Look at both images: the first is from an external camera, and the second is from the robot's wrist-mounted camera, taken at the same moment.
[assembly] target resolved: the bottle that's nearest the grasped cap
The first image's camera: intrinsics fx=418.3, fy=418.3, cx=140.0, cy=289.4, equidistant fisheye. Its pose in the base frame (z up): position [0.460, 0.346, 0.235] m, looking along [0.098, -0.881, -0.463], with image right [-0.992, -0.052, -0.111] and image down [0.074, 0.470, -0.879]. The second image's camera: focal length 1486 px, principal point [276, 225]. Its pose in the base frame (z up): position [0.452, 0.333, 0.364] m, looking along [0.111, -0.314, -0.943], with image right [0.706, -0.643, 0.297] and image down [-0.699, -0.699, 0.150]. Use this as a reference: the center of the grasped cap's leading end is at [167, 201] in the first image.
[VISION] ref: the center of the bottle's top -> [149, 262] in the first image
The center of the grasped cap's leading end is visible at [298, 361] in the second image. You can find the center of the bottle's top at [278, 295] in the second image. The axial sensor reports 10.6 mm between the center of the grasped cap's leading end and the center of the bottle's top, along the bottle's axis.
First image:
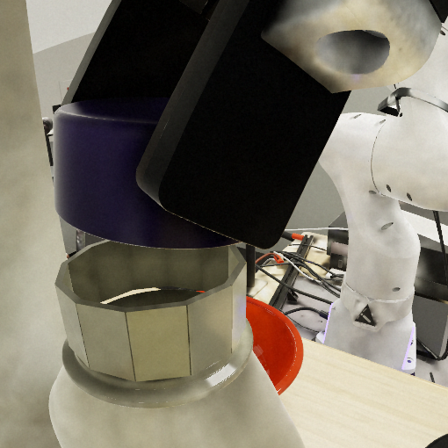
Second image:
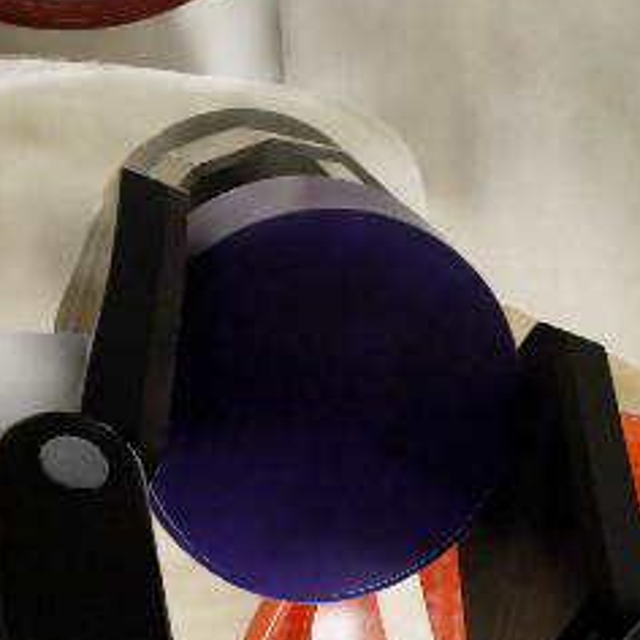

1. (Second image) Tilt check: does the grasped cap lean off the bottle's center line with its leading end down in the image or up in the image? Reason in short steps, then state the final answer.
Leading end at [298, 361]
10 mm back along its center line: [315, 389]
If it were straight, that would be at [329, 384]
The difference has a component of 4.0 px down in the image
At about 9.4 px/mm, that's 4.0 / 9.4 = 0.4 mm
Its back end leans asin(0.4 / 10) = 2° that way, so its leading end points up in the image
Answer: up

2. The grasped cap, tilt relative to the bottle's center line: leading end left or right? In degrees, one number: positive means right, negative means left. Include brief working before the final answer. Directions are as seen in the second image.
Leading end at [298, 361]
10 mm back along its center line: [315, 389]
If it were straight, that would be at [329, 384]
The difference has a component of 13.6 px left
At about 9.2 px/mm, that's 13.6 / 9.2 = 1.5 mm
Its back end leans asin(1.5 / 10) = 9° that way, so its leading end points right
Answer: +9

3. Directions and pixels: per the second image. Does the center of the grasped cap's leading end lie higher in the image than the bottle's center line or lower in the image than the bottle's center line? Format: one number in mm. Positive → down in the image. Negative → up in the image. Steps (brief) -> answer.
Leading end at [298, 361], bottle at [278, 295]
Gap along the axis ≈ 10.6 mm
Pushed straight on, it lands at [270, 340]
Its miss has a component of 44.5 px down in the image
Scale that way ≈ 8.41 px/mm
Offset = 44.5 / 8.41 = 5.3 mm
Answer: +5.3
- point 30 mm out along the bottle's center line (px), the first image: [130, 101]
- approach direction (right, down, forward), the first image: [0.11, 0.88, 0.46]
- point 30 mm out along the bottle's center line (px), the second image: [371, 355]
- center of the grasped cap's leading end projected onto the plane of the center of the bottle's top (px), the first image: [171, 253]
